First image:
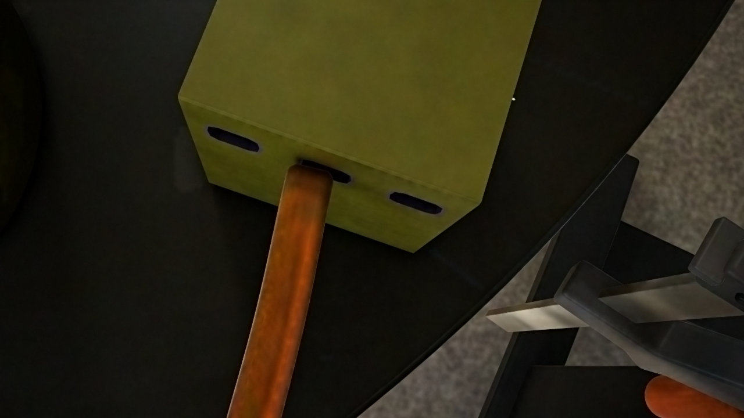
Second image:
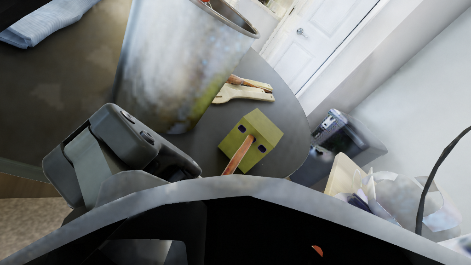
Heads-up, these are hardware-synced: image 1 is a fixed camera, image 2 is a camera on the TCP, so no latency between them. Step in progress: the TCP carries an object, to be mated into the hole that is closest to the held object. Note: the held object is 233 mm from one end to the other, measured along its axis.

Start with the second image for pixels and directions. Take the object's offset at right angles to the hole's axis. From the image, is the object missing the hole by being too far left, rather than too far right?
Yes
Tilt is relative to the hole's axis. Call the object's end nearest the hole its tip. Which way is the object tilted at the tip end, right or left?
Left
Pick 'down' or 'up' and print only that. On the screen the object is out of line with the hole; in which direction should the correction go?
down
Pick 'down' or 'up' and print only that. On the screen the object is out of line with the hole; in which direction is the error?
up
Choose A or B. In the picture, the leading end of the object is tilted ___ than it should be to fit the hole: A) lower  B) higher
B
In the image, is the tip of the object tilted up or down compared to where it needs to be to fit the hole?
up
